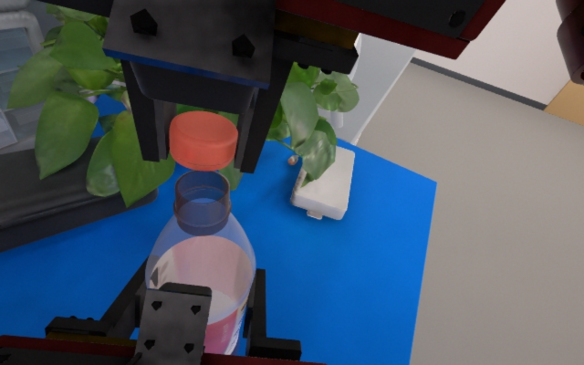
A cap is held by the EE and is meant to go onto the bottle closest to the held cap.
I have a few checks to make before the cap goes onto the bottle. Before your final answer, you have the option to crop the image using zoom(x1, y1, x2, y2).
zoom(130, 70, 270, 210)
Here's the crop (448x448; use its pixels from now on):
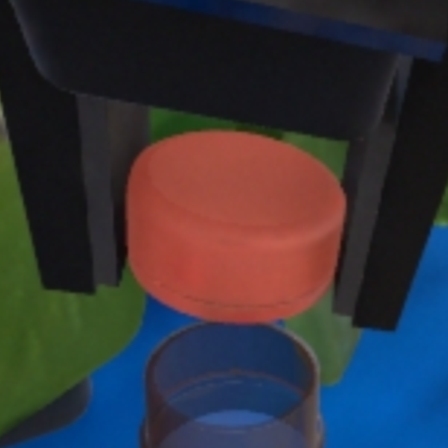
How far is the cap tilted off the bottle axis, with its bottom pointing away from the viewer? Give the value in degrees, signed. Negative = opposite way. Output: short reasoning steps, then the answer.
Bottom at [234, 263]
10 mm back along its center line: [239, 206]
If it were straight, that would be at [234, 207]
The difference has a component of 1.5 px away from the viewer
At about 3.99 px/mm, that's 1.5 / 3.99 = 0.4 mm
Its upper end leans asin(0.4 / 10) = 2° that way, so its bottom points toward the viewer
Final answer: -2
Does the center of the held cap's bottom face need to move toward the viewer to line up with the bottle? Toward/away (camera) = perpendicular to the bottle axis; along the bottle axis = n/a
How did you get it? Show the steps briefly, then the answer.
Bottom at [234, 263], bottle at [234, 371]
Gap along the axis ≈ 11.3 mm
Pushed straight on, it lands at [234, 320]
Its miss has a component of 50.8 px away from the viewer
Scale that way ≈ 4.4 px/mm
Offset = 50.8 / 4.4 = 11.5 mm
Final answer: yes
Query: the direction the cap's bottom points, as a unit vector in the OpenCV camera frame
[-0.26, 0.75, 0.61]
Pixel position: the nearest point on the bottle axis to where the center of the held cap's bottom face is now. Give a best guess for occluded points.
[234, 313]
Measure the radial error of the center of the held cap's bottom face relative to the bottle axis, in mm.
11.6 mm
